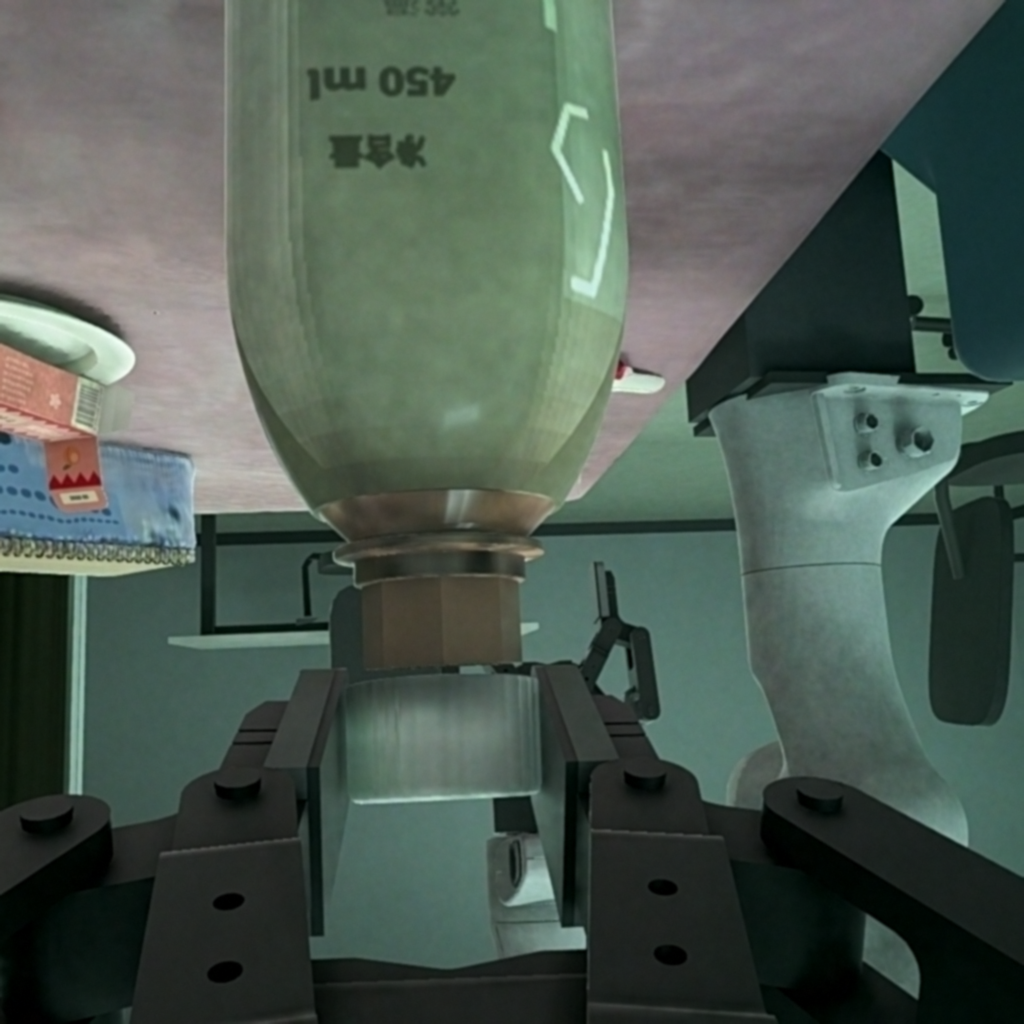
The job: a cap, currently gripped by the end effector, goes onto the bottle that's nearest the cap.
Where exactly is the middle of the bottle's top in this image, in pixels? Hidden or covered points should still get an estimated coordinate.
(443, 666)

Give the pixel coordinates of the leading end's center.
(443, 684)

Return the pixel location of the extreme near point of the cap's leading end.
(442, 673)

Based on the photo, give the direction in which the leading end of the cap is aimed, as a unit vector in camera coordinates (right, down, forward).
[-0.05, -0.96, 0.26]

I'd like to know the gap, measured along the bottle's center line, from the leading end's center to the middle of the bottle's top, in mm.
2.7 mm

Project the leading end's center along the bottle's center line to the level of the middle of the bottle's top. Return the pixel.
(442, 666)

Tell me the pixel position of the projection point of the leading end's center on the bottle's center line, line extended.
(444, 684)

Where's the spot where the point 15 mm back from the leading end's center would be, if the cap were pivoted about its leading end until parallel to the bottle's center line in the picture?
(446, 788)

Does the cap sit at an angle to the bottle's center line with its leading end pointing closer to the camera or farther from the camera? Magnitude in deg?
farther, 6 deg

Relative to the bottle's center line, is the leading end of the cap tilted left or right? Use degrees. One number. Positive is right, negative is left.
0
